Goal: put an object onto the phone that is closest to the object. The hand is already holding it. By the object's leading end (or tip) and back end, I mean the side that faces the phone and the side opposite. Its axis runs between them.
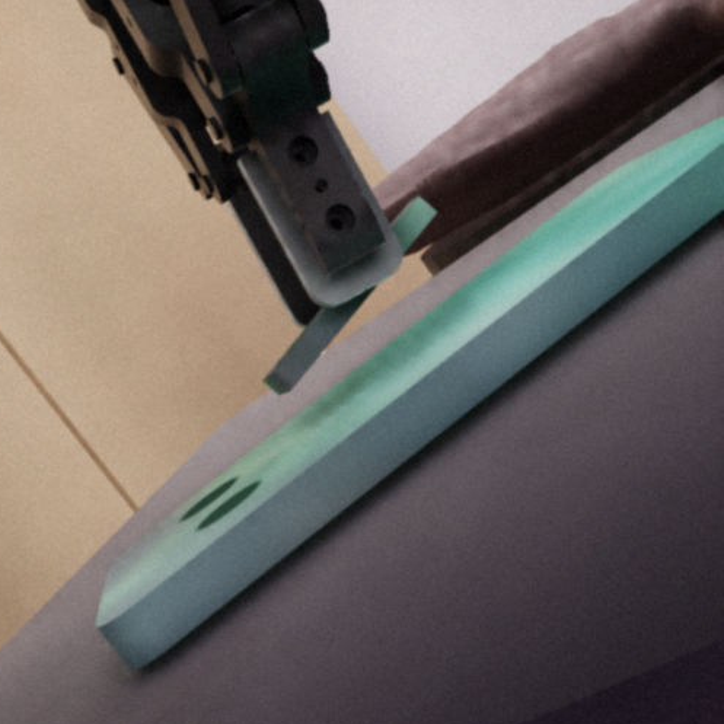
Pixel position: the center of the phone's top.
(405, 355)

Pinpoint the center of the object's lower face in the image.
(362, 298)

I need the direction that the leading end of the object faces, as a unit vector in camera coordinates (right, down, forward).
[0.77, 0.64, 0.08]

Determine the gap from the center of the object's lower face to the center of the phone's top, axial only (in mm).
15.7

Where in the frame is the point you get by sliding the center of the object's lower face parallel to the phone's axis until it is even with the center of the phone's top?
(400, 351)

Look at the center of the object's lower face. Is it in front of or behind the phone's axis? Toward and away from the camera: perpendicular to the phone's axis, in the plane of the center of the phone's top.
behind

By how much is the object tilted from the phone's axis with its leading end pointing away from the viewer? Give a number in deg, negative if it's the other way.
0

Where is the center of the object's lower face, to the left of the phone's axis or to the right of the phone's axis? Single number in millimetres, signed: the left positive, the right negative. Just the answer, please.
0.4
